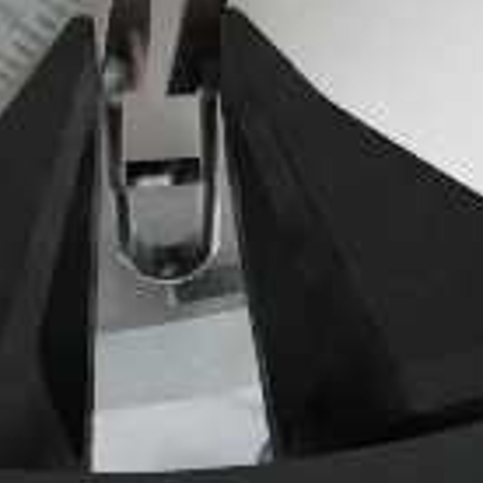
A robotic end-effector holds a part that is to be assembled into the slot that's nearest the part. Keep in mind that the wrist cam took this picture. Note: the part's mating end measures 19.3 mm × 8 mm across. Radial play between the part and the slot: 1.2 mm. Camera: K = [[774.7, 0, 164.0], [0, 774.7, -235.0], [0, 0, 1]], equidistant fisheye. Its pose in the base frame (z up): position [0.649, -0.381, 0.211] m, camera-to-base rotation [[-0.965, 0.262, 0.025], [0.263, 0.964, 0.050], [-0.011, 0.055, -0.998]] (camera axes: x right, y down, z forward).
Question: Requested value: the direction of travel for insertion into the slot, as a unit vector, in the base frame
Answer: [0.00, 1.00, 0.00]
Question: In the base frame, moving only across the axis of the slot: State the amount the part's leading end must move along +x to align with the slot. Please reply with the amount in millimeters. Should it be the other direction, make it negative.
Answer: -10
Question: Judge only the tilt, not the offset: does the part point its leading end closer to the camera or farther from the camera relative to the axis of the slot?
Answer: farther
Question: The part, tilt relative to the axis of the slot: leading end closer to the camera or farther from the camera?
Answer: farther
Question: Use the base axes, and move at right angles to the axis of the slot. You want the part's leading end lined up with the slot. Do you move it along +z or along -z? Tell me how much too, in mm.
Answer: +z, 3 mm
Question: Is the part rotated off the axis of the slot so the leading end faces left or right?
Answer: left
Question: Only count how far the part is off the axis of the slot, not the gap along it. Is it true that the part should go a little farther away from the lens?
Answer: No
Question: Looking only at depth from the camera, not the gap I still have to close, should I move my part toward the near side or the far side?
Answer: Toward the near side.
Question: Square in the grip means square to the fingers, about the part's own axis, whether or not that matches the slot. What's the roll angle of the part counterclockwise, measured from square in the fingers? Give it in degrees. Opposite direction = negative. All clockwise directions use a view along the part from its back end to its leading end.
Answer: 0
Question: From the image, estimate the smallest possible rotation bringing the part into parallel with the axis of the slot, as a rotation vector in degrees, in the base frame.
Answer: [23, 0, 14]
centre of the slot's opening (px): [217, 281]
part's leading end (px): [167, 267]
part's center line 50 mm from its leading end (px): [167, 134]
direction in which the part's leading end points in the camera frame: [0.00, 0.90, 0.43]
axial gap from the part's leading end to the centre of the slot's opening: 5 mm
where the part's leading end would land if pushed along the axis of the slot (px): [173, 282]
